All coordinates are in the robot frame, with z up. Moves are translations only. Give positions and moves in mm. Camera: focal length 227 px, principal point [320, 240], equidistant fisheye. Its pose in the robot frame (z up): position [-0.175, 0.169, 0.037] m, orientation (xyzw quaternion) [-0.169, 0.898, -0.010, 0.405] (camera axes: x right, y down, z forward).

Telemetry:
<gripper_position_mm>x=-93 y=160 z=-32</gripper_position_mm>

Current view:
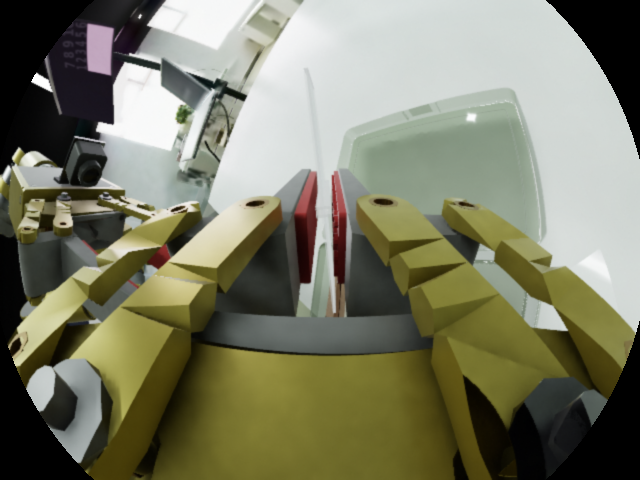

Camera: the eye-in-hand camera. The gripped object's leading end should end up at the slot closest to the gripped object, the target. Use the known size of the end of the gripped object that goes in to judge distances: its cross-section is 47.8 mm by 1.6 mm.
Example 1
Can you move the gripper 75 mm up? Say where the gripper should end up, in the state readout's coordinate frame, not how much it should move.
x=-93 y=160 z=43
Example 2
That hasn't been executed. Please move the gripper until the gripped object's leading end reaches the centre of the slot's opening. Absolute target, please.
x=-96 y=161 z=-34
